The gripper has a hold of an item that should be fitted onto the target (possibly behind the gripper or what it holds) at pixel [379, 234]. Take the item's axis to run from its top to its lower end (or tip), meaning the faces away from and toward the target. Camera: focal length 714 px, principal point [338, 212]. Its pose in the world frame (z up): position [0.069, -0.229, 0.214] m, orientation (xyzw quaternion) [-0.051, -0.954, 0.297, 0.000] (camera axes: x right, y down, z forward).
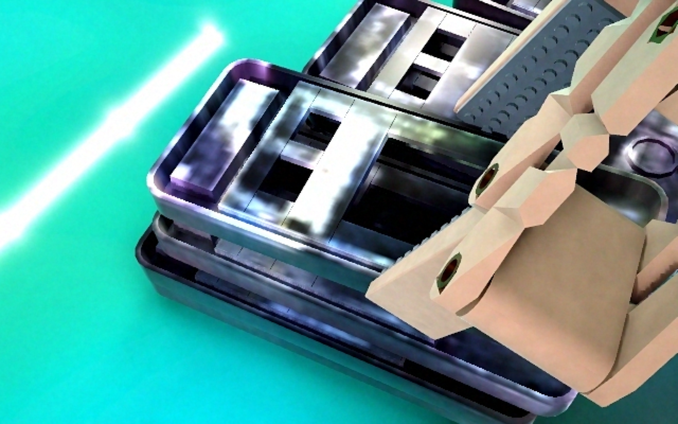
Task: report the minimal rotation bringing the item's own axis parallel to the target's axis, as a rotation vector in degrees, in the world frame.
[0, 0, 0]

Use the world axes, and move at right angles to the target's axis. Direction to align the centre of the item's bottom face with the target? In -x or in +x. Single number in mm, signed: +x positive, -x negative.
5

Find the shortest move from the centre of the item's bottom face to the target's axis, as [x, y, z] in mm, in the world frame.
[5.1, -1.2, 0.0]

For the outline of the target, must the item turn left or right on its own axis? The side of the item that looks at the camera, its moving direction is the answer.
left

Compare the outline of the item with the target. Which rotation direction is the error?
Counterclockwise

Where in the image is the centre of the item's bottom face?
[399, 212]

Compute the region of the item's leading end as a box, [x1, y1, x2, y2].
[148, 81, 656, 390]

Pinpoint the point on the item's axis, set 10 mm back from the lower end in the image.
[401, 191]

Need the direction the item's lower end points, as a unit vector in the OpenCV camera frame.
[0.03, 0.57, 0.82]

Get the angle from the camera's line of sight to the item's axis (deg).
35

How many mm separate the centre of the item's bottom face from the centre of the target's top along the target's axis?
12 mm

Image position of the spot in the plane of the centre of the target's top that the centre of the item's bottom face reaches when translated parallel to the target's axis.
[397, 236]
